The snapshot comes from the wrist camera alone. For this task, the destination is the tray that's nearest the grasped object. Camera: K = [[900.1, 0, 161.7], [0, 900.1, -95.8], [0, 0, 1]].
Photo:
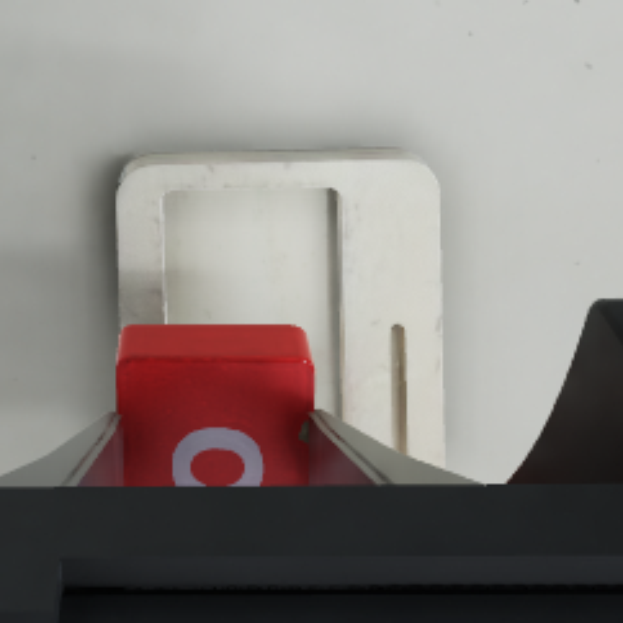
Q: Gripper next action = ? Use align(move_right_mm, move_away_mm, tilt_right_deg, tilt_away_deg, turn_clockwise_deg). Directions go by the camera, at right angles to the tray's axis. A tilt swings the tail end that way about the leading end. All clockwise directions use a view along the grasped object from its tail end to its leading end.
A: align(8.1, 4.4, 0, -4, -1)

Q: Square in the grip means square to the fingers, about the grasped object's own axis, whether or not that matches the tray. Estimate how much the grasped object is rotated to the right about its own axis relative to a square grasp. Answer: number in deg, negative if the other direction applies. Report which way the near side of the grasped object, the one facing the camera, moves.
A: 1
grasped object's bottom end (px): (213, 411)
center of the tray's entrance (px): (255, 366)
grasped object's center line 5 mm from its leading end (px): (214, 432)
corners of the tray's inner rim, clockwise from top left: (160, 190), (341, 186), (349, 540), (171, 541)
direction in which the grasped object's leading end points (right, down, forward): [0.02, -0.12, 0.99]
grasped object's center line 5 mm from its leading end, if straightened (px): (214, 430)
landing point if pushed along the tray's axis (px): (211, 347)
